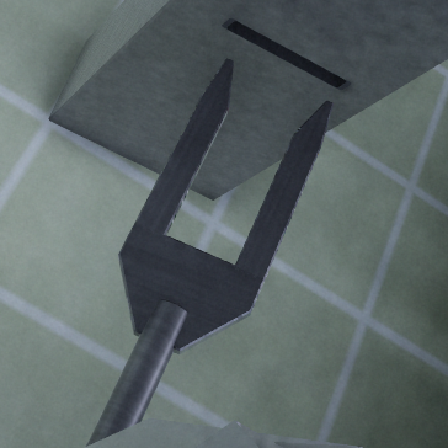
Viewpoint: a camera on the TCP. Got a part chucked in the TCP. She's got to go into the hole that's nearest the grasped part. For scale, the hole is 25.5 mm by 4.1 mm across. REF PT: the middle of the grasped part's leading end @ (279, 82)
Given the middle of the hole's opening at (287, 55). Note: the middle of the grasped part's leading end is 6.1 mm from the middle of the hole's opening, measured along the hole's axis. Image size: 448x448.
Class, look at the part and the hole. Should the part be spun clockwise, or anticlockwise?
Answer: clockwise

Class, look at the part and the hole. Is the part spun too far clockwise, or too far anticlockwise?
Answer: anticlockwise

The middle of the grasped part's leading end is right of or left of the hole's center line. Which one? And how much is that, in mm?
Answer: Right, 0.3 mm

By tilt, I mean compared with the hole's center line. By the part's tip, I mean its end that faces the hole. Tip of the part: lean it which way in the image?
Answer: Left

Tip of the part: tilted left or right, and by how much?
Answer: Right by 6°

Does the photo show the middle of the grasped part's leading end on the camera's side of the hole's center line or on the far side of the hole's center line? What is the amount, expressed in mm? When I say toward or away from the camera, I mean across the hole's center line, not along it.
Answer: Far side, 0.1 mm

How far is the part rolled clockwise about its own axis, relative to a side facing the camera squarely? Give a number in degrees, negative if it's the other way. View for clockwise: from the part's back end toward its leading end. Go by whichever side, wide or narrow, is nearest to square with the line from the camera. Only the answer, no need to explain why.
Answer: -5
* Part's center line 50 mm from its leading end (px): (159, 337)
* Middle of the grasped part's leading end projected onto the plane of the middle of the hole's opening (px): (288, 55)
